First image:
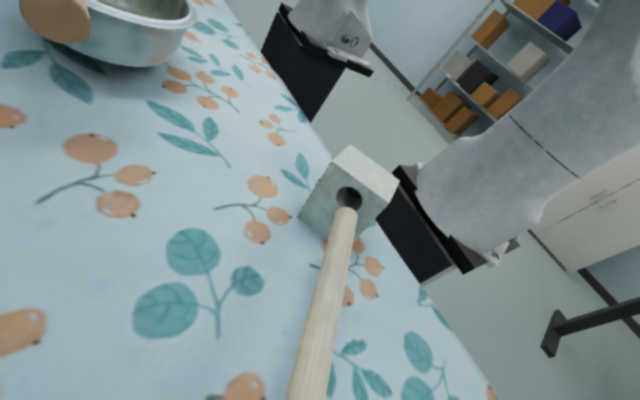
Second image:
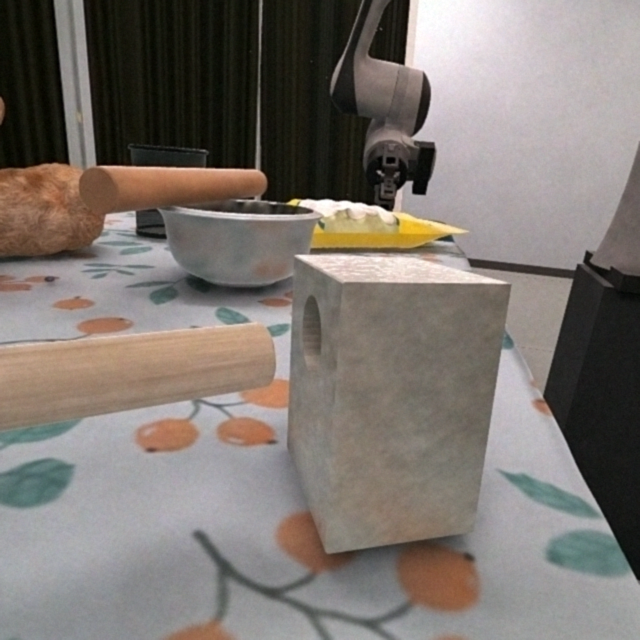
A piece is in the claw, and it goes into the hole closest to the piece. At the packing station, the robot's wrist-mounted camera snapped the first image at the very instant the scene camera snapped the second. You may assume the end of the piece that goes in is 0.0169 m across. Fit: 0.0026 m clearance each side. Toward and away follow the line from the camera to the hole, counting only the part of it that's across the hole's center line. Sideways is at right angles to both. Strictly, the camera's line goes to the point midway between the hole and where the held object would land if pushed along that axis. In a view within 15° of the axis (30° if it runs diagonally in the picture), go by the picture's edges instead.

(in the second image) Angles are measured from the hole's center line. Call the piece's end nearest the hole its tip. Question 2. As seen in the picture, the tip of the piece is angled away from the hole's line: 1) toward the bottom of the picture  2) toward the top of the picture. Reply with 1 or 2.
2

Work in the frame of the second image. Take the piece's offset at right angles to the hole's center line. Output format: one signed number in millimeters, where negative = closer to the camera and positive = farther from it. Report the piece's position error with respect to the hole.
-4.5

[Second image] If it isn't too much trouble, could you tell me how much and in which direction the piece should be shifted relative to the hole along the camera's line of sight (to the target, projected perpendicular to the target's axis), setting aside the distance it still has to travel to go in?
4.5 mm away from the camera

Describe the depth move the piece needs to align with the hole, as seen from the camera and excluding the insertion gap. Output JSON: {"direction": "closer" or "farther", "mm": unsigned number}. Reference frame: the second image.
{"direction": "farther", "mm": 4.5}

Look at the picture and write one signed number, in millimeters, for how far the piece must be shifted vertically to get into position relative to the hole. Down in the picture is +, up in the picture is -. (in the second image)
-5.0 mm

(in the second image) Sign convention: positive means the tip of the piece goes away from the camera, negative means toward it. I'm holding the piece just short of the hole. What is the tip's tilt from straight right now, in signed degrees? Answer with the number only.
13
